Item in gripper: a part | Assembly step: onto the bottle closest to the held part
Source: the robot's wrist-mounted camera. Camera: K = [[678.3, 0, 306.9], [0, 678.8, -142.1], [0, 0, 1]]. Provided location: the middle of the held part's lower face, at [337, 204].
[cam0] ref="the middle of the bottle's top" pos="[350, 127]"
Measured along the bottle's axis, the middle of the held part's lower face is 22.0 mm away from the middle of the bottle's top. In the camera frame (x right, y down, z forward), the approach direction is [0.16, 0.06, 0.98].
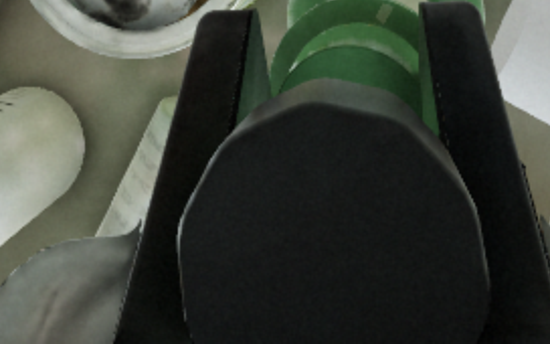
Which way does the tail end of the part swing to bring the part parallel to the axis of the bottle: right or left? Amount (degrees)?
2 deg left
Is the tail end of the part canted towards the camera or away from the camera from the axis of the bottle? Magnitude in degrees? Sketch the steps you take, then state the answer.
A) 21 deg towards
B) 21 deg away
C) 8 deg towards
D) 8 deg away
If it were straight, the part would be seen about 25° from end-on
It's seen about 17° from end-on
Its tail end leans 25 - 17 = 8° towards the camera, so its leading end points away from the camera
So: C
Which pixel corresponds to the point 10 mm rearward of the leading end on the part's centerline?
[330, 247]
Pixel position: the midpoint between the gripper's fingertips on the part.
[340, 59]
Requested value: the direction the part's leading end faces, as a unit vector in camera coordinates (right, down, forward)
[0.10, 0.17, 0.98]
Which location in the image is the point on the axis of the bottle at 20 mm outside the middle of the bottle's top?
[329, 196]
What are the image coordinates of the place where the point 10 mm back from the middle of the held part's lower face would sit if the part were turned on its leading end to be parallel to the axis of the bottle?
[322, 262]
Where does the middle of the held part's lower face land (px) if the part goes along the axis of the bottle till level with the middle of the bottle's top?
[359, 126]
